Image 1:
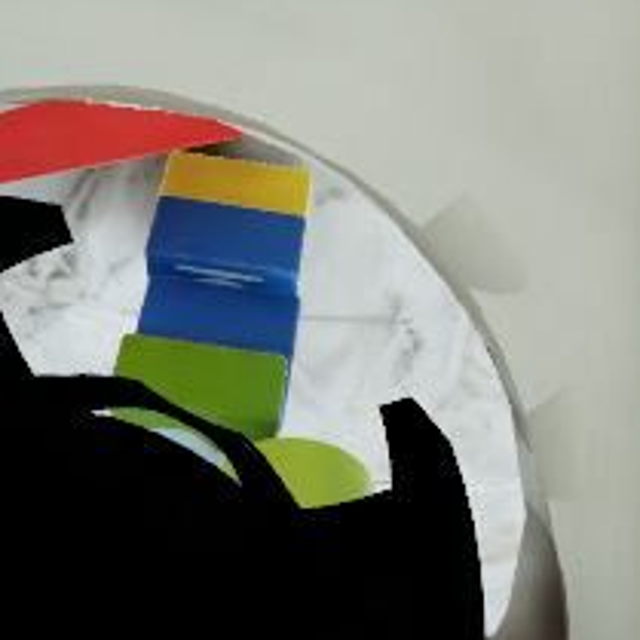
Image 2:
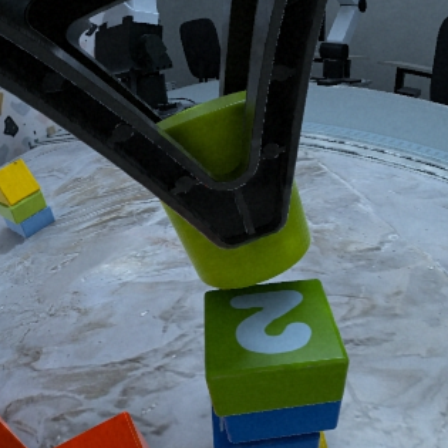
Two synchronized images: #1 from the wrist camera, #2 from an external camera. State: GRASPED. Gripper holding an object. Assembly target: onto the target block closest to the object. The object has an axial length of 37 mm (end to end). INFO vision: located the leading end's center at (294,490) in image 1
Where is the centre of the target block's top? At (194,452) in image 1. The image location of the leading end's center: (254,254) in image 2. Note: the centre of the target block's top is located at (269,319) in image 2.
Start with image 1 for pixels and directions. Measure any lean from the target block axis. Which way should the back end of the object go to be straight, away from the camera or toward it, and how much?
Away from the camera, 15 degrees.
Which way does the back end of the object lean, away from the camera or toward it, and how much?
Toward the camera, 15 degrees.
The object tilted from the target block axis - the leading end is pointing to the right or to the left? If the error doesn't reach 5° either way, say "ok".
ok
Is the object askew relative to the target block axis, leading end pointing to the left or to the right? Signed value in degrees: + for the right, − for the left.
-3
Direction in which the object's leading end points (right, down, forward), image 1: [0.03, -0.76, 0.65]
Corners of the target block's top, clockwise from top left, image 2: (202,289), (320,275), (352,359), (205,379)
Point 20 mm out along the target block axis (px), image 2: (265,239)
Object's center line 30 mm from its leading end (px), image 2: (209,141)
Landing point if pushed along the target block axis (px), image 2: (255,272)
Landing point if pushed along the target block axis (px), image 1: (297,463)
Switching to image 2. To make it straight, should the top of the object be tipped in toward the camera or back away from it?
It should be tipped 2 degrees in toward the camera.
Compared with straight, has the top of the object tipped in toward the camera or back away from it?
It has tipped 2 degrees back away from the camera.
